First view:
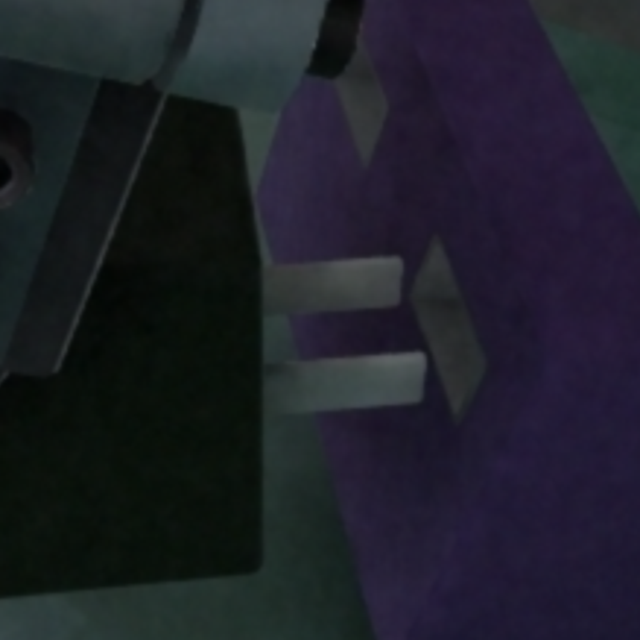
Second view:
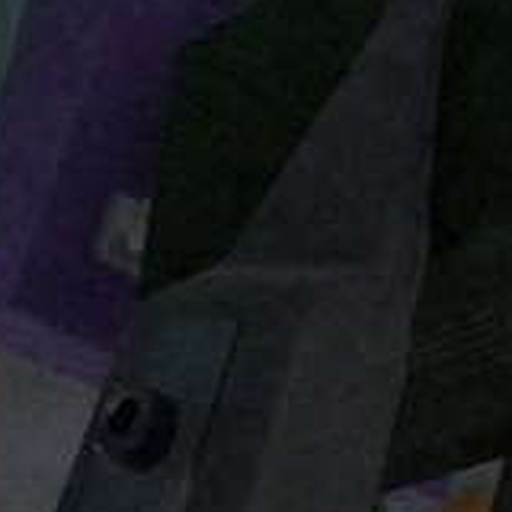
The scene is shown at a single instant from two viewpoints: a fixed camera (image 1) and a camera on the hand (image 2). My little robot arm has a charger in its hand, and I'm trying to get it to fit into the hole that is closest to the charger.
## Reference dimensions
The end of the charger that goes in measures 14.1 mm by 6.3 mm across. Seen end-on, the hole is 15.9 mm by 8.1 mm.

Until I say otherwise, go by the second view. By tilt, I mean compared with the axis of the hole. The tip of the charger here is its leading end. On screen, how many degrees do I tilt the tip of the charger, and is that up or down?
8.9°, up
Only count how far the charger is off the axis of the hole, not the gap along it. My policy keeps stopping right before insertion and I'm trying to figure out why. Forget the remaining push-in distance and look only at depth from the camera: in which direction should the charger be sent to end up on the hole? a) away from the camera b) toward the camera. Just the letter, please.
a
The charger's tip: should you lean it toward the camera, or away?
away
